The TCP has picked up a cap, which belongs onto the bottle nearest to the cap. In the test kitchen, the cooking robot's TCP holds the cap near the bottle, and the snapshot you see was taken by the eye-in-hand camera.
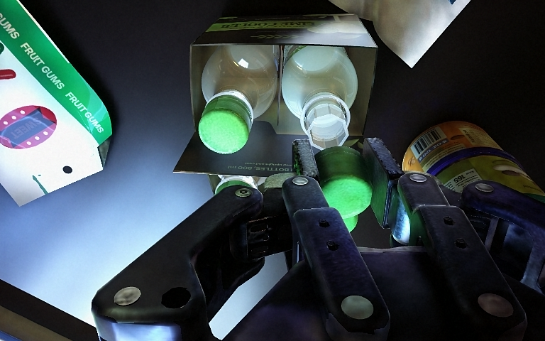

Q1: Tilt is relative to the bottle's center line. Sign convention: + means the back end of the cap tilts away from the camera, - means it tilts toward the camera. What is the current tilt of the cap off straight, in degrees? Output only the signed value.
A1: +10
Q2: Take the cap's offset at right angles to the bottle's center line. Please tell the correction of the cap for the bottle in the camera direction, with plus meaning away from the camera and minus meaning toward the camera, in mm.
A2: -2 mm
